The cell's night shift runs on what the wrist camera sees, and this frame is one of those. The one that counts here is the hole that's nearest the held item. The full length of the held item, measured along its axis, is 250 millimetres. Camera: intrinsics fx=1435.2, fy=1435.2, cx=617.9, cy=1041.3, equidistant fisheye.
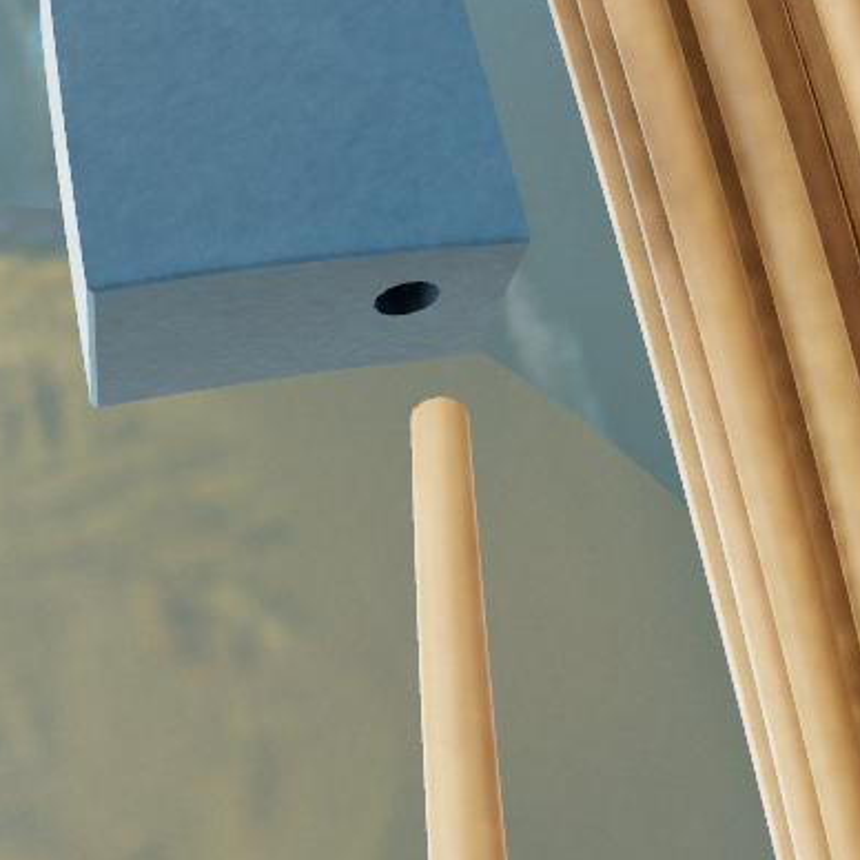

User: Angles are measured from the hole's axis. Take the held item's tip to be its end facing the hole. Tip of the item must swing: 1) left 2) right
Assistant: 1

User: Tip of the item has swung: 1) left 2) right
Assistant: 2

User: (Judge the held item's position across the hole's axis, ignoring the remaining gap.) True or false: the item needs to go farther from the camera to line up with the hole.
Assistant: True

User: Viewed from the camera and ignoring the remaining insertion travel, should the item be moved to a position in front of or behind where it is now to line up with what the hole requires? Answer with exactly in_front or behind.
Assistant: behind

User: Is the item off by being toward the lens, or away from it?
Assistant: Toward the lens, 4.1 mm.

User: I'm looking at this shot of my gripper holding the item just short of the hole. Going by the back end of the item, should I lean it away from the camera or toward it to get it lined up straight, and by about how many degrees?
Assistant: Away from the camera, 17°

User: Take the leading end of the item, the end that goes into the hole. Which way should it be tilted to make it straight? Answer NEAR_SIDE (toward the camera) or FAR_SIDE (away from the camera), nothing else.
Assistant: NEAR_SIDE

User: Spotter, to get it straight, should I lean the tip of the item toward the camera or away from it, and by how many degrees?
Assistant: Toward the camera, 17°
